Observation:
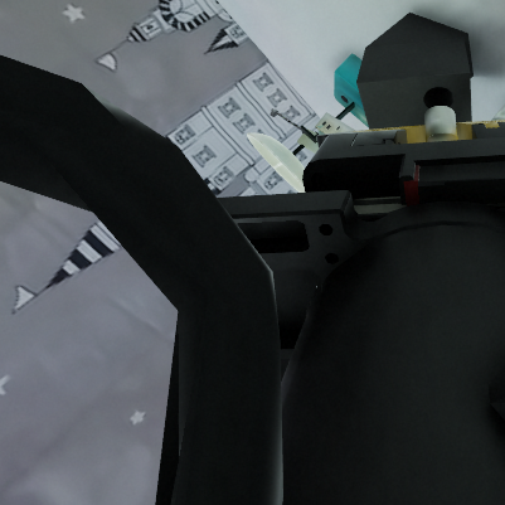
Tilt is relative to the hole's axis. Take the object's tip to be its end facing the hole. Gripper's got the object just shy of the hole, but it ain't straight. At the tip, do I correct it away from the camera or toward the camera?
Away

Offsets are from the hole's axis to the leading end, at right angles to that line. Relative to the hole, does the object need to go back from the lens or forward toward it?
Back from the lens, 1.6 mm.
